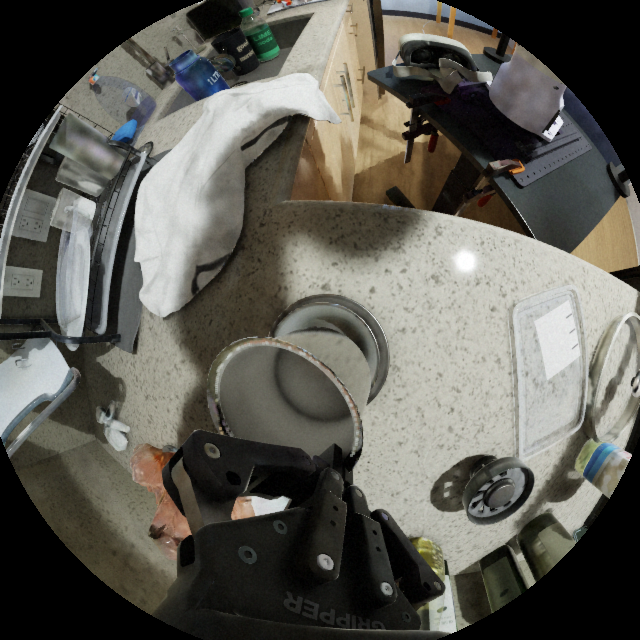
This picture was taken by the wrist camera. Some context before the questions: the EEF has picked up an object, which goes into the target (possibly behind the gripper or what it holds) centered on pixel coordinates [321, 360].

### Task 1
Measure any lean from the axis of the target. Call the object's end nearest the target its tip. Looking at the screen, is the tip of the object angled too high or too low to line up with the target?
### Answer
Too high

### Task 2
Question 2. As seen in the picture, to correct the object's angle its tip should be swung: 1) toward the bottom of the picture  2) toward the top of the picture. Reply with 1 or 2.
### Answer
1

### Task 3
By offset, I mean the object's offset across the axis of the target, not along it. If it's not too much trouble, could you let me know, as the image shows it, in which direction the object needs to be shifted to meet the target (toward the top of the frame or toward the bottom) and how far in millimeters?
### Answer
Toward the top of the frame, 10.2 mm

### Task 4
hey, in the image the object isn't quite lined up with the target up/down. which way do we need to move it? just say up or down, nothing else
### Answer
up

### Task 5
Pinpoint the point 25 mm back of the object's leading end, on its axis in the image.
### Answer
[308, 388]

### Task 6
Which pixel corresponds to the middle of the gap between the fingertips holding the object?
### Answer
[332, 458]

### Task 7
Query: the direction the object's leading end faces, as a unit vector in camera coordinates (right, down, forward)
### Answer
[0.33, -0.14, 0.93]

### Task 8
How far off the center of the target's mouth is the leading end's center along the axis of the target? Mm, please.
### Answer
Can't tell exactly from this far: about 7 to 31 mm. A closer look would settle it.

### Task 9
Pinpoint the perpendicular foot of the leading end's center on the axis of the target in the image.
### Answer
[315, 365]

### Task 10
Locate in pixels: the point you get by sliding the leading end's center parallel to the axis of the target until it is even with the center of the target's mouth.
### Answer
[324, 371]
